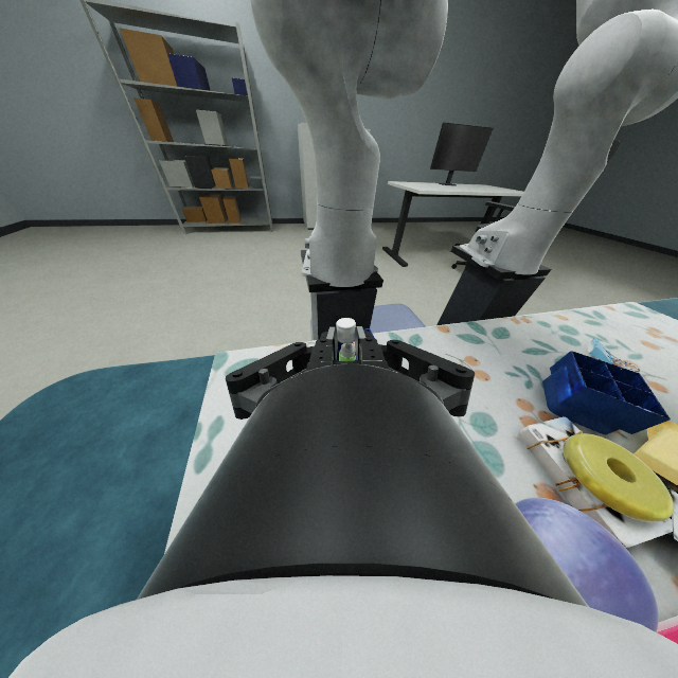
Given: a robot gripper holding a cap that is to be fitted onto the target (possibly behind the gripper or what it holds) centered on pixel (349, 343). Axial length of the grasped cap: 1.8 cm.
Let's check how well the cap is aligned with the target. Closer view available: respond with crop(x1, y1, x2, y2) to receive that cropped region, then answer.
crop(280, 290, 390, 400)
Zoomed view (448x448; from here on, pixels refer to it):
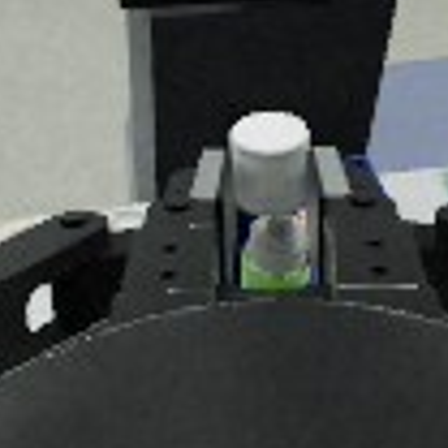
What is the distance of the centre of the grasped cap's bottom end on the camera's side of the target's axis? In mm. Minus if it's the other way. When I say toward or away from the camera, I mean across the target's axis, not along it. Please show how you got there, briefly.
Lower end at (270, 196), target at (282, 215)
Gap along the axis ≈ 7.9 mm
Pushed straight on, it lands at (268, 219)
Its miss has a component of 6.1 px nearer to the camera
Scale that way ≈ 2.81 px/mm
Offset = 6.1 / 2.81 = 2.2 mm
=> 2.2
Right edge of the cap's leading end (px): (307, 197)
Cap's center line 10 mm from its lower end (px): (269, 160)
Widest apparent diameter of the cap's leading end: 74 px
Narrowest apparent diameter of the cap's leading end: 42 px
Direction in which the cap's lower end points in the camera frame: [0.04, 0.82, 0.57]
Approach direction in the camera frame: [-0.05, 0.73, 0.68]
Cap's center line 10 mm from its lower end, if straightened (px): (273, 164)
